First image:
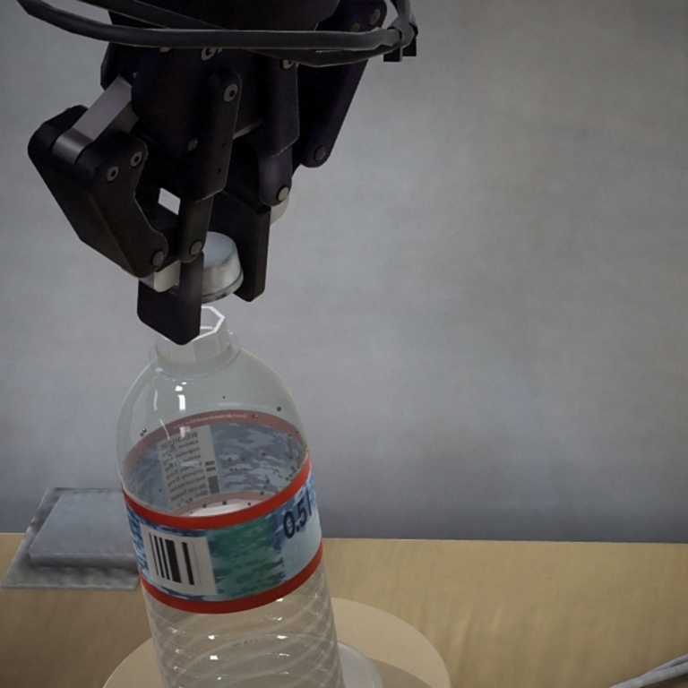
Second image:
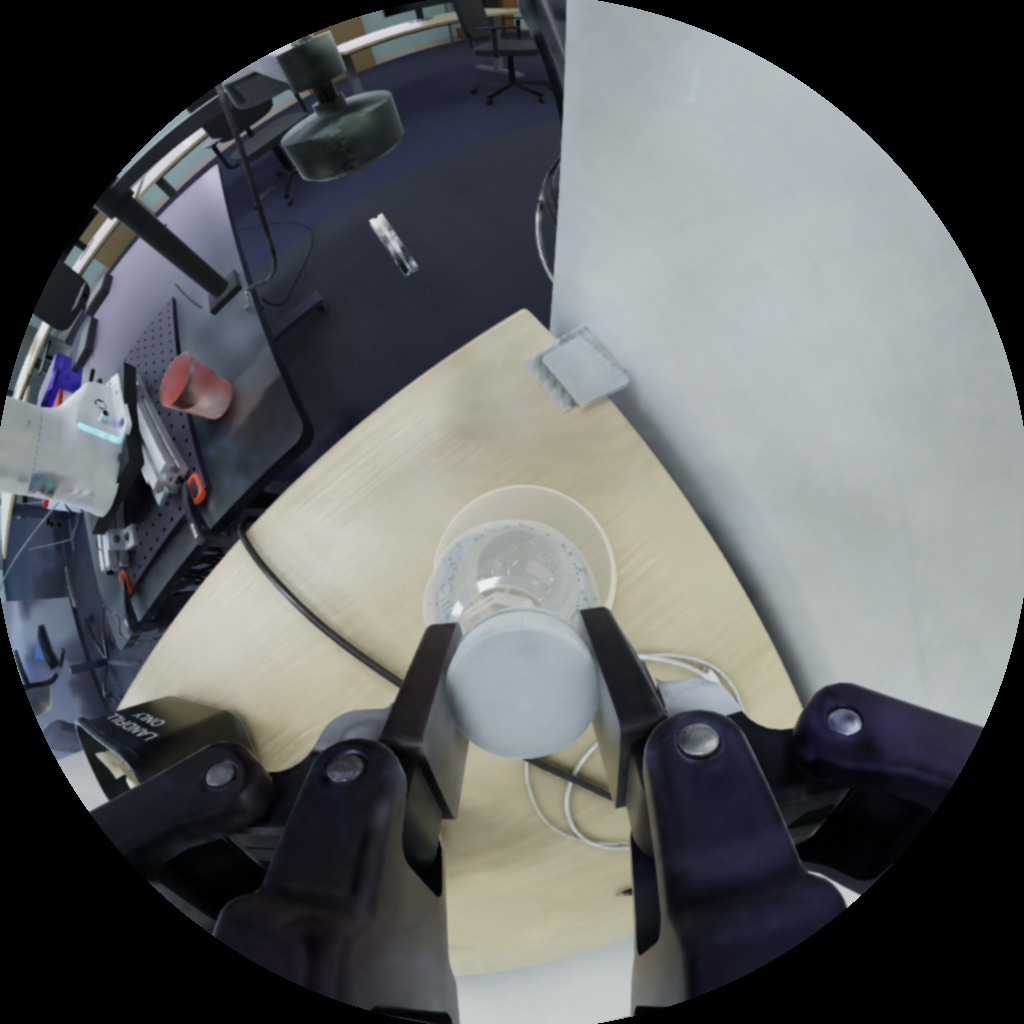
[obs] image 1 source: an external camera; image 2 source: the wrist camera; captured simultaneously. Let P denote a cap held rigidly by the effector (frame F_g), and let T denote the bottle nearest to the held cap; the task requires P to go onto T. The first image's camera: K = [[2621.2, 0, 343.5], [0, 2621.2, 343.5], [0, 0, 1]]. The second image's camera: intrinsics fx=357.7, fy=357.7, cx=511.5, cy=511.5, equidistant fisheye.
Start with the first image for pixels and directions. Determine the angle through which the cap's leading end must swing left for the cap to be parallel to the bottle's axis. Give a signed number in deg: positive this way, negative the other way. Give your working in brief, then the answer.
Leading end at [199, 283]
10 mm back along its center line: [195, 256]
If it were straight, that would be at [195, 256]
The difference has a component of 0.1 px right
At about 3.09 px/mm, that's 0.1 / 3.09 = 0.0 mm
Its tail end leans asin(0.0 / 10) = 0° that way
So: 0

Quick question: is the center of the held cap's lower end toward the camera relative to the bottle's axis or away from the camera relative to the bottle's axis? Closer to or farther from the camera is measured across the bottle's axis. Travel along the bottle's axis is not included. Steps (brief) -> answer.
The first image: leading end at [199, 283], bottle at [189, 323]
The second image: leading end at [522, 673], bottle at [502, 643]
Let g be the gap along the axis, d the offset away from the first image's camera, and s the offset to the right in the first image
s ≈ 5.5 mm
In the first image it looks 12.2 mm out along the axis: 0.86 g + 0.5 d = 12.2
In the second image it looks 5.0 mm out along the axis: 0.3 g - 0.89 d + 0.34 s = 5.0
Solving: g = 13.6 mm, d = 1.1 mm
So: away

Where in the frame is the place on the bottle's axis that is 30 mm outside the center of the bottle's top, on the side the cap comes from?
[175, 243]

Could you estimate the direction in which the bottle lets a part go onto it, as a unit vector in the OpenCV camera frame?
[0.12, 0.85, 0.52]

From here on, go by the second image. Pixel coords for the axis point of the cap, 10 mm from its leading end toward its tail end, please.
[522, 693]

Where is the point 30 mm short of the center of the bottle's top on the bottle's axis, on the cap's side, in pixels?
[488, 696]

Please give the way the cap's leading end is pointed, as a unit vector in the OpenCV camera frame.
[0.04, 0.08, 1.00]

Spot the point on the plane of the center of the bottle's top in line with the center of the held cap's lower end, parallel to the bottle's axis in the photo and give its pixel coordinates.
[523, 653]

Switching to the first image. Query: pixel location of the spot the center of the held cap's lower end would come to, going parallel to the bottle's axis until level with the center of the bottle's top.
[205, 318]
